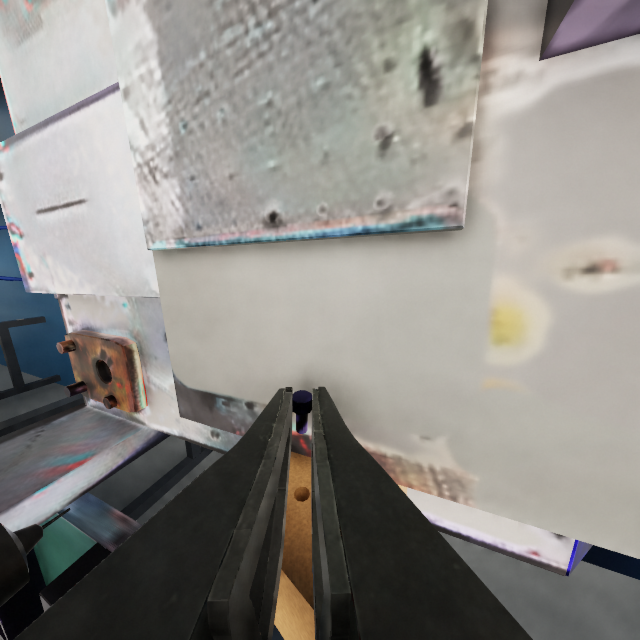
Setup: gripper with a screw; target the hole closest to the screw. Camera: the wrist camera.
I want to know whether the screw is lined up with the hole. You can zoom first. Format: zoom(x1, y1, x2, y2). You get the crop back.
zoom(210, 380, 380, 550)
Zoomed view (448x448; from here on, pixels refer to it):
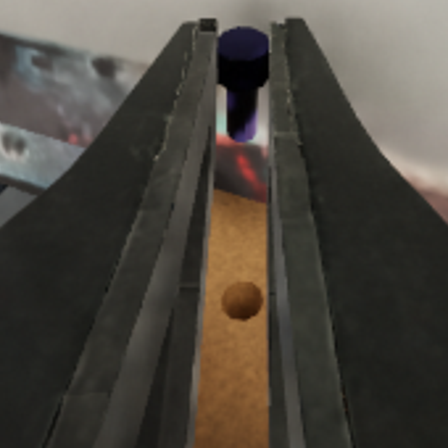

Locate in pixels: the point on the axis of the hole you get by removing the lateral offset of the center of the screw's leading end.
[241, 149]

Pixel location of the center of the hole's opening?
[242, 300]

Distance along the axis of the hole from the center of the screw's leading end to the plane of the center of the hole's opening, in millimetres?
28 mm

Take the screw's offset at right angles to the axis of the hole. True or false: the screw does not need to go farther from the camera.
True

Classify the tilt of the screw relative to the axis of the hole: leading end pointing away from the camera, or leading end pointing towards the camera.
away

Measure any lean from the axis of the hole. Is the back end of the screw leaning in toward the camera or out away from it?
toward

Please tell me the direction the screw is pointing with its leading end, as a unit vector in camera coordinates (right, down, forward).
[-0.03, 0.95, 0.30]

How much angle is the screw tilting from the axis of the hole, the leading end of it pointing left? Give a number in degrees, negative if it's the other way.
0

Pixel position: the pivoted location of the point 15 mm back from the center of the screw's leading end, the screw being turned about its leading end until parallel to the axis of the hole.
[241, 48]

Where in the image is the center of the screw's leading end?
[242, 133]

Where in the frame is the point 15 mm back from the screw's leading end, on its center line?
[242, 53]

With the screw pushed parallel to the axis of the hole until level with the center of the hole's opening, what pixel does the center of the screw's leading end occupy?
[242, 279]
